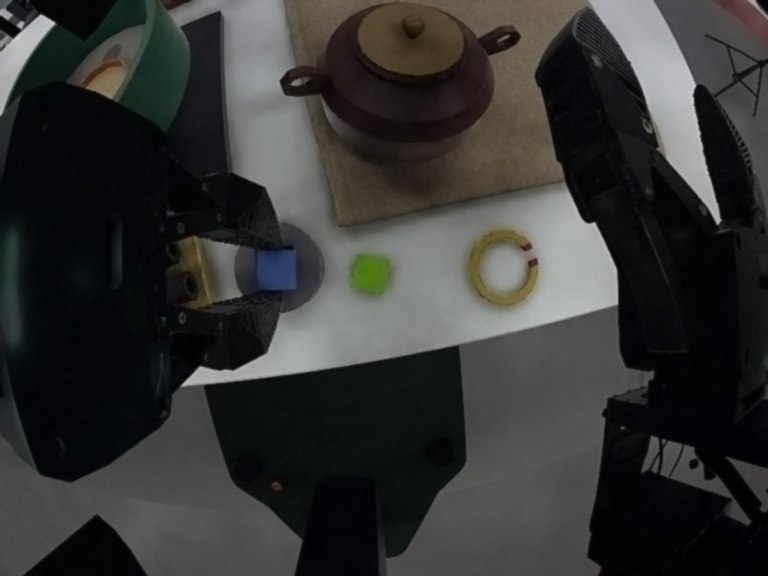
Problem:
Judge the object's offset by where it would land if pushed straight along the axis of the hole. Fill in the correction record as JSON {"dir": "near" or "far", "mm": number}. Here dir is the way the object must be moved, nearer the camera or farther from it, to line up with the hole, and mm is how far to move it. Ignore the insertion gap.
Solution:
{"dir": "far", "mm": 3.6}

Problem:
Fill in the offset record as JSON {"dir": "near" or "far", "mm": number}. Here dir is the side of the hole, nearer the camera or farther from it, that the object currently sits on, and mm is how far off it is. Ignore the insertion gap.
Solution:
{"dir": "near", "mm": 3.6}

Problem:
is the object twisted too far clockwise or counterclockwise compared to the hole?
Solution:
clockwise

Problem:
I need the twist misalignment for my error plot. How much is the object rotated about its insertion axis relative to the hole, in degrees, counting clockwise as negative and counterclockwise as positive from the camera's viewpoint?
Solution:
-5°

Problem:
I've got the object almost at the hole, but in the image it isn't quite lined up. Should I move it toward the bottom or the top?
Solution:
top

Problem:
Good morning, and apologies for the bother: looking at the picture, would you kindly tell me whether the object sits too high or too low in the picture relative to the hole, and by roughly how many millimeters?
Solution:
Too low, by 1.5 mm

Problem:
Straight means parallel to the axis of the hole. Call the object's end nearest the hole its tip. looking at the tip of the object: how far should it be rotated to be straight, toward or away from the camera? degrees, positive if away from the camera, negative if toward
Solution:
-12°

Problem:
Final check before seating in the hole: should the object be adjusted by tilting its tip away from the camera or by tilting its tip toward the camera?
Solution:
It should be adjusted by tilting its tip 12° toward the camera.
